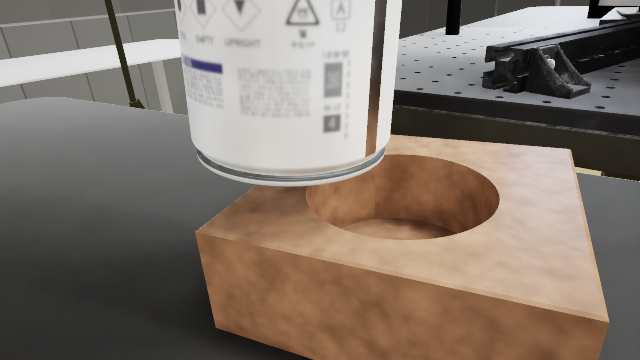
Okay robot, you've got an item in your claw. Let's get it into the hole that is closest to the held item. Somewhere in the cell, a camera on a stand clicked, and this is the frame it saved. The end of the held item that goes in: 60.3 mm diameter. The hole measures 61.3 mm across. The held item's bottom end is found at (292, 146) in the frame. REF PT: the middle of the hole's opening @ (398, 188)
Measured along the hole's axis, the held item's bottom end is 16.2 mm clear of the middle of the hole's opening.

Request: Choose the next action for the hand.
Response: Tilt the item's top 4 degrees to the left, pivoting on its lower end. Shift the item 33.8 mm to the right. Then slide it straight in.
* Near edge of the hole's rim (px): (413, 240)
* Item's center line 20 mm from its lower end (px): (291, 83)
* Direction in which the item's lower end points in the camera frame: [-0.01, 0.90, 0.43]
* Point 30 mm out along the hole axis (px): (400, 98)
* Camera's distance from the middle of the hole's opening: 14.0 cm
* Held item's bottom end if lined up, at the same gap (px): (399, 142)
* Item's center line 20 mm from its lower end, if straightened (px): (286, 83)
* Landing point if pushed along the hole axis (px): (296, 192)
